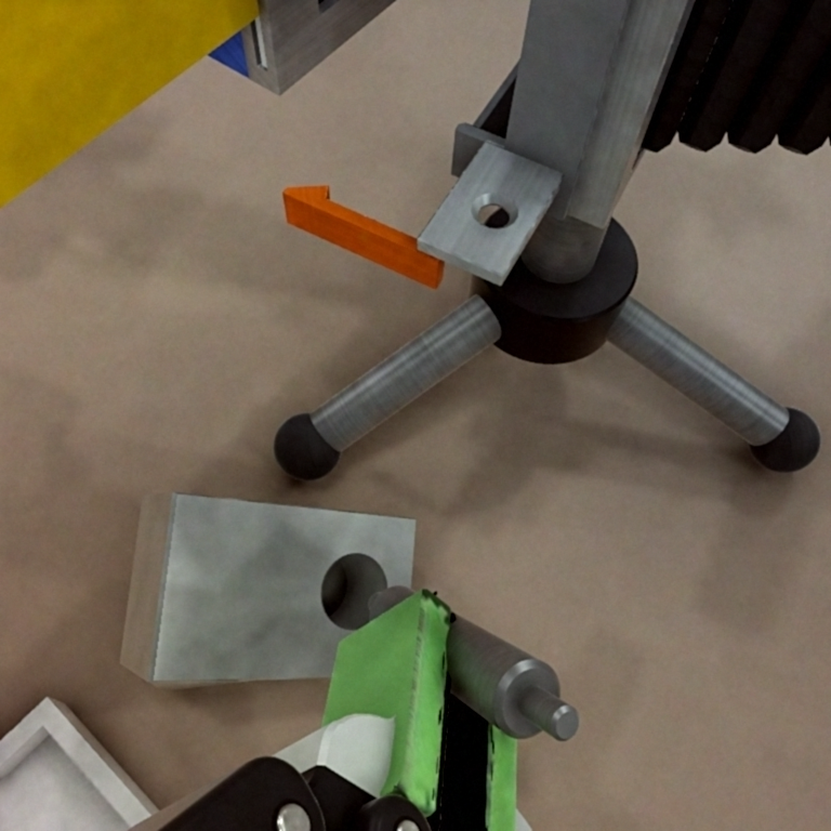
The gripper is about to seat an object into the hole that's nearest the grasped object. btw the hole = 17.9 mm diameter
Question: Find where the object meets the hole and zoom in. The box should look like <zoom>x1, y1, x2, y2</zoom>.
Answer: <zoom>180, 420, 520, 760</zoom>
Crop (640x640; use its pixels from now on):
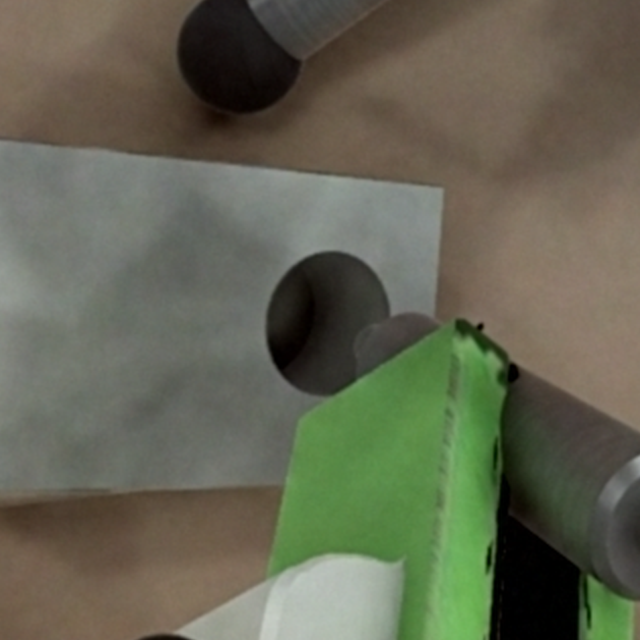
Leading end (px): (372, 344)
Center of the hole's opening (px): (329, 323)
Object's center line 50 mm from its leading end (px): (595, 488)
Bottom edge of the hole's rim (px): (317, 396)
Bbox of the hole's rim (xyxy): [265, 251, 390, 396]
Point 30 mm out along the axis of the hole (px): (461, 343)
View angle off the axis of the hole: 29°
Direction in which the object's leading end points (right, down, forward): [-0.42, -0.03, 0.90]
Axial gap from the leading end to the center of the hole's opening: 14.9 mm
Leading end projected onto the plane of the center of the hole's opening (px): (312, 333)
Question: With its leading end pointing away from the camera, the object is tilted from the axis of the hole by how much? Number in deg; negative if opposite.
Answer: 6
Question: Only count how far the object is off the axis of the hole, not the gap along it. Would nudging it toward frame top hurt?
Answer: No
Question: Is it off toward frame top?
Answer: No
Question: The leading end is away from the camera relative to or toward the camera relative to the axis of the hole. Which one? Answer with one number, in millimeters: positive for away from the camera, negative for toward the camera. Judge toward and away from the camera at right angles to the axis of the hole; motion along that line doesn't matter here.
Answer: -2.2
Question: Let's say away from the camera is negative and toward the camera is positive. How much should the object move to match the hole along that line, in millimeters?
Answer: -2.2 mm
